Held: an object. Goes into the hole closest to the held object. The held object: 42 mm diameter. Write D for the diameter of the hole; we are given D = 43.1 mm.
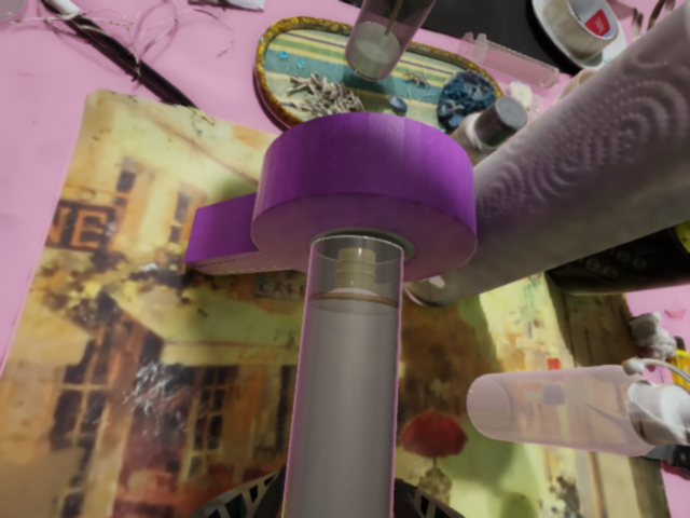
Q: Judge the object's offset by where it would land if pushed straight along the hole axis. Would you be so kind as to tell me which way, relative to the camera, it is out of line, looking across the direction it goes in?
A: Toward the camera
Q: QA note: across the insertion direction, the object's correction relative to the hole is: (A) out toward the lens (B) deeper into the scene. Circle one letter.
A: B
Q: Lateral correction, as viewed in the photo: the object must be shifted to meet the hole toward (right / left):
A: Right
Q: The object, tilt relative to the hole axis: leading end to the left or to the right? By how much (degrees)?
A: 0.3° right
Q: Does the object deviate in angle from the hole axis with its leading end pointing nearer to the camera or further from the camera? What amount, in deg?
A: 5.0° nearer
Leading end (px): (357, 251)
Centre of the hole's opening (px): (361, 250)
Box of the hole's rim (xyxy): [315, 230, 407, 266]
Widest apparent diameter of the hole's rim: 92 px
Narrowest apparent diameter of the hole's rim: 35 px
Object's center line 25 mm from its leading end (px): (353, 305)
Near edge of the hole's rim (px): (363, 230)
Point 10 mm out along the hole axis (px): (360, 270)
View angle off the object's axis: 72.8°
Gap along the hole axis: 2.7 mm
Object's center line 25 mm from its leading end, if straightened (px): (353, 304)
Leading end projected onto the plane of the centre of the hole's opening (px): (357, 245)
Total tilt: 5.0°
